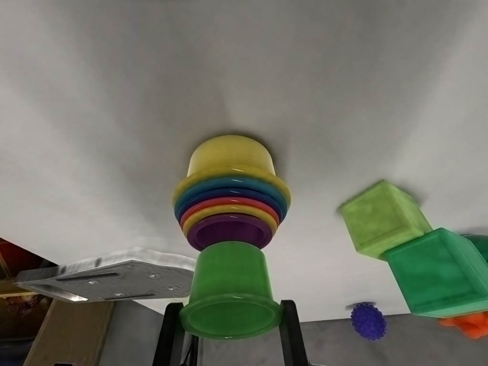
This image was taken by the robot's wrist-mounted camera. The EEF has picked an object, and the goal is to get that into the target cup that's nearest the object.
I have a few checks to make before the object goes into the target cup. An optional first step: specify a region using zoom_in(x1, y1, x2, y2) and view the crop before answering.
zoom_in(150, 186, 330, 366)
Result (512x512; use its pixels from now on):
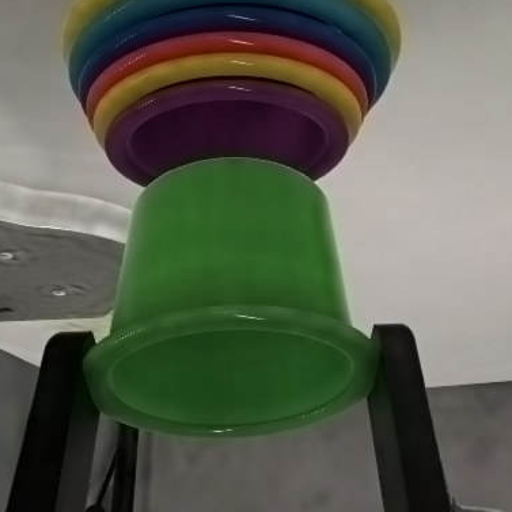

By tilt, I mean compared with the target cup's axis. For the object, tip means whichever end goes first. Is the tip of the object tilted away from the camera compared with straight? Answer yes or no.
yes

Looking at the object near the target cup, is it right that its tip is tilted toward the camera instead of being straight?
No

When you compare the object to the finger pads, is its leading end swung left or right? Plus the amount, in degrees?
0°

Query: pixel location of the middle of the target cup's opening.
[228, 154]

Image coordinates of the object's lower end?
[231, 210]

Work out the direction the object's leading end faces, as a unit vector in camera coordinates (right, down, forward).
[-0.05, -0.62, 0.78]

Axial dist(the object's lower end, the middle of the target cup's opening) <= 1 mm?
No

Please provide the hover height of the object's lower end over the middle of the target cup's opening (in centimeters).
1.4 cm

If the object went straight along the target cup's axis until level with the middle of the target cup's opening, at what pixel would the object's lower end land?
[230, 154]

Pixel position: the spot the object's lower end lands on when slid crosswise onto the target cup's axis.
[229, 211]
